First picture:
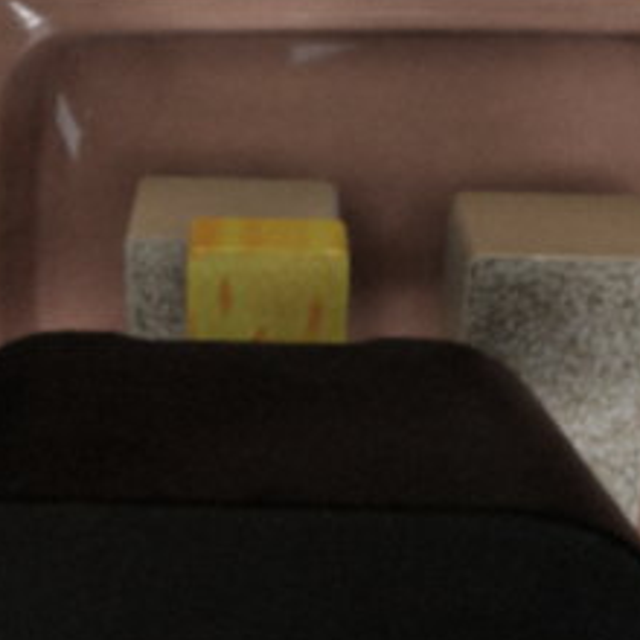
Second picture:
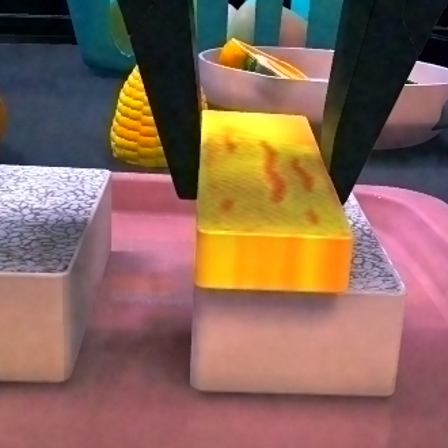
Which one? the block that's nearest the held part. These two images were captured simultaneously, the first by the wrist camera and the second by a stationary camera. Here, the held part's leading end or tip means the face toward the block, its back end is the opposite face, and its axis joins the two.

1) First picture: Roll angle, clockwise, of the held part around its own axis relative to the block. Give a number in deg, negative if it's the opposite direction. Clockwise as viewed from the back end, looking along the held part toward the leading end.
-1
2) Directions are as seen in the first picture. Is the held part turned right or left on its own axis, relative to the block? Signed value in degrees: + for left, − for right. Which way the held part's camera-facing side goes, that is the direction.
1
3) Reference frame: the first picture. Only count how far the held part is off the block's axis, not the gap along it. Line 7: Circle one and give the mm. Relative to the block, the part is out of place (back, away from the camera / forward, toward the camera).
Forward, toward the camera, 2 mm
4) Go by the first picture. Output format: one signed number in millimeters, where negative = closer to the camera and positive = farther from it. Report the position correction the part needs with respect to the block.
2
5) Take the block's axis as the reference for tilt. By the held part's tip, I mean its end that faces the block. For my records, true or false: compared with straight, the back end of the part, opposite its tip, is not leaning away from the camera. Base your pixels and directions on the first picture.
True
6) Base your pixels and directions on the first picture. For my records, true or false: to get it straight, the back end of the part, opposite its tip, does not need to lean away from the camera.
False
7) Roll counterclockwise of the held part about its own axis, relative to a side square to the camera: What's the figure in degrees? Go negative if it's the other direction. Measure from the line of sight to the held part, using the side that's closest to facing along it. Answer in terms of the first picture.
1
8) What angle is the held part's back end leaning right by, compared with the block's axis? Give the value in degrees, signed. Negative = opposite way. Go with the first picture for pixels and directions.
-1
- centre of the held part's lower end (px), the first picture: (265,407)
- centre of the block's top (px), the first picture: (230,404)
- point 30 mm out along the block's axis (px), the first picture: (222,542)
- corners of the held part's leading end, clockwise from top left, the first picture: (189,214), (346,217), (331,577), (194,574)
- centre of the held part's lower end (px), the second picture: (259,210)
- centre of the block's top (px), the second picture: (287,222)
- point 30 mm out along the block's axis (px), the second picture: (298,78)
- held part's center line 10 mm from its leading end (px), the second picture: (263,163)
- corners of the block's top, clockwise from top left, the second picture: (201,174), (352,181), (412,291), (192,283)
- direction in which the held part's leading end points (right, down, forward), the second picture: [-0.08, 0.93, 0.36]
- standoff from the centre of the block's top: 0.3 cm
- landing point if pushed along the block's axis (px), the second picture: (258,224)
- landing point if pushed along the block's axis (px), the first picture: (265,395)
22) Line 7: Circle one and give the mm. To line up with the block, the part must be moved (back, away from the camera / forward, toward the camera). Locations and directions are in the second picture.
Back, away from the camera, 3 mm
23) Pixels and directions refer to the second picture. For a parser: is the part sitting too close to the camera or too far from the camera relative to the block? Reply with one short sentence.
It is too close to the camera.
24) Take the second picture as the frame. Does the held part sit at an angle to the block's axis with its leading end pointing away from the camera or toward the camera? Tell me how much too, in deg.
away, 3°
